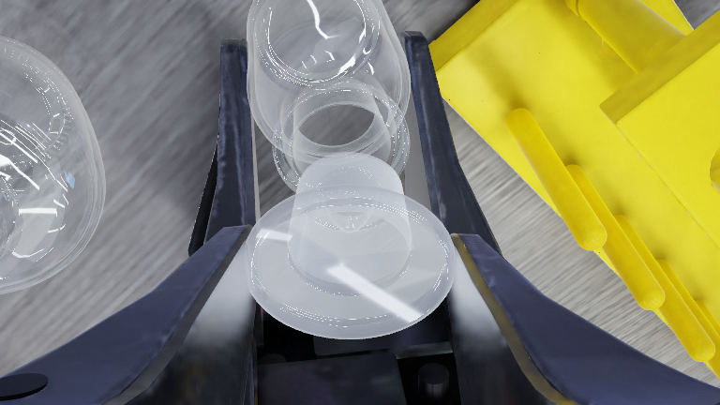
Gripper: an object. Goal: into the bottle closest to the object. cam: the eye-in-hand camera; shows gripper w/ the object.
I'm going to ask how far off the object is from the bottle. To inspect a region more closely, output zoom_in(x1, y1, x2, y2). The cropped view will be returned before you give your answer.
zoom_in(120, 0, 500, 380)
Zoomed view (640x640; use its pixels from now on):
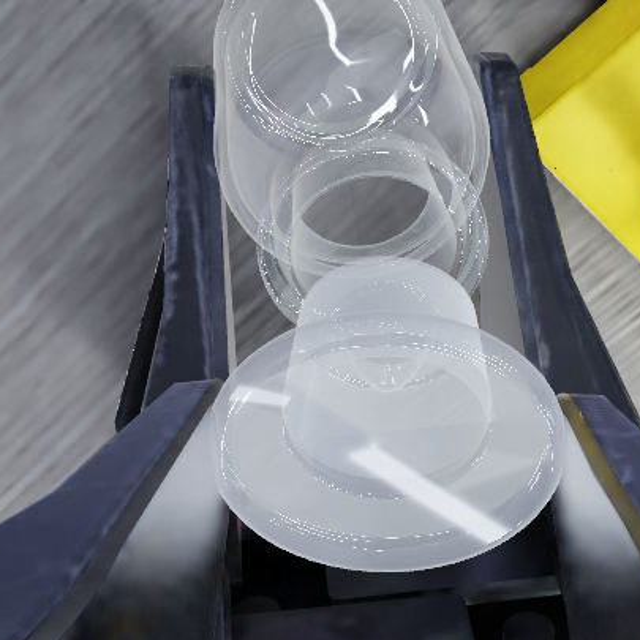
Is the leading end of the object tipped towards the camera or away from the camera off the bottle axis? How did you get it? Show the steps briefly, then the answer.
Leading end at (387, 325)
20 mm back along its center line: (386, 449)
If it were straight, that would be at (408, 428)
The difference has a component of 17.8 px away from the camera
At about 7.25 px/mm, that's 17.8 / 7.25 = 2.5 mm
Its back end leans asin(2.5 / 20) = 7° that way, so its leading end points towards the camera
=> Towards
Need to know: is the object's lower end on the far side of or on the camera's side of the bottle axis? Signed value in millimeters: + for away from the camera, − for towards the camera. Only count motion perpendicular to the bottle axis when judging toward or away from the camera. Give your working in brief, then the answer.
Leading end at (387, 325), bottle at (374, 253)
Gap along the axis ≈ 29.6 mm
Pushed straight in, it lands at (363, 208)
Its miss has a component of 46.6 px towards the camera
Scale that way ≈ 6.22 px/mm
Offset = 46.6 / 6.22 = 7.5 mm
=> -7.5
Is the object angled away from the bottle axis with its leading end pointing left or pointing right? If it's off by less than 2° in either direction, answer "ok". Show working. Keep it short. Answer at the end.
Leading end at (387, 325)
20 mm back along its center line: (386, 449)
If it were straight, that would be at (408, 428)
The difference has a component of 26.0 px left
At about 9.31 px/mm, that's 26.0 / 9.31 = 2.8 mm
Its back end leans asin(2.8 / 20) = 8° that way, so its leading end points right
=> Right
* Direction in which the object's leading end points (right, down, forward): [-0.01, -0.68, 0.74]
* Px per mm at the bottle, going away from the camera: 6.1
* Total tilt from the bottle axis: 11°
